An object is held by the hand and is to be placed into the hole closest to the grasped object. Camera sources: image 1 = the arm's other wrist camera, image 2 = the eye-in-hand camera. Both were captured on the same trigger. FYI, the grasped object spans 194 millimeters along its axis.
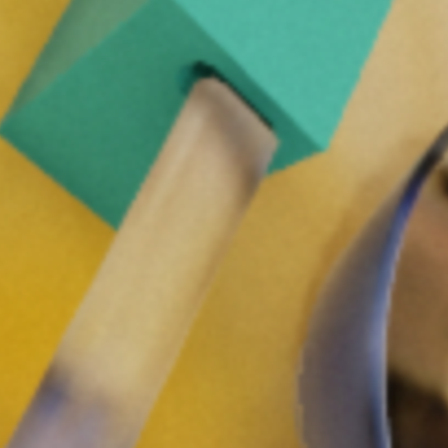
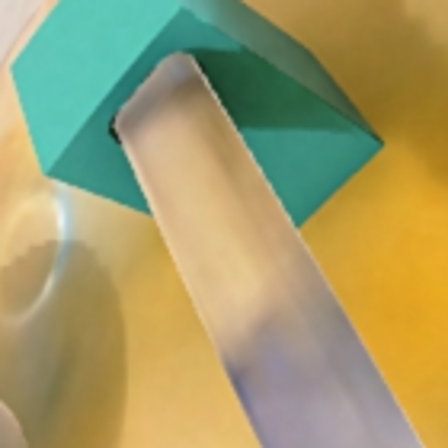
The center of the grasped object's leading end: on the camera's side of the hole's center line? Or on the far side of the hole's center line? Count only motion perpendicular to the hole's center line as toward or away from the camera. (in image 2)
camera's side
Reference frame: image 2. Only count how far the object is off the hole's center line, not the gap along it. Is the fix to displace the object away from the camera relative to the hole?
Yes
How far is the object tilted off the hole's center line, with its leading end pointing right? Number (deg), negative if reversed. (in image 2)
0
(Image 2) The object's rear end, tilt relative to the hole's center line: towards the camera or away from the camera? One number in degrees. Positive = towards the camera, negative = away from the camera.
0
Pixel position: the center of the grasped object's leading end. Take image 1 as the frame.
(236, 117)
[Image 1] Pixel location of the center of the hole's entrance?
(225, 107)
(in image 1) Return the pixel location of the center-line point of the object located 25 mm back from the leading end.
(175, 237)
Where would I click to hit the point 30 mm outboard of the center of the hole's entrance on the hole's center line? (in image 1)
(154, 251)
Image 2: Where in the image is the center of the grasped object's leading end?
(154, 94)
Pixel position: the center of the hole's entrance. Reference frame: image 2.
(155, 100)
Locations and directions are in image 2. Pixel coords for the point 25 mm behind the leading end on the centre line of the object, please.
(200, 181)
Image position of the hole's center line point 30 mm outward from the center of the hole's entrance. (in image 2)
(211, 204)
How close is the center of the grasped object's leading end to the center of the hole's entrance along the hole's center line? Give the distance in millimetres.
1.9 mm
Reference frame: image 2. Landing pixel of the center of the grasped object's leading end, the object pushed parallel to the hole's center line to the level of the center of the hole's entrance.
(151, 88)
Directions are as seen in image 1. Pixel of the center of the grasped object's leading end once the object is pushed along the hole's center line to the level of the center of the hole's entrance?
(240, 108)
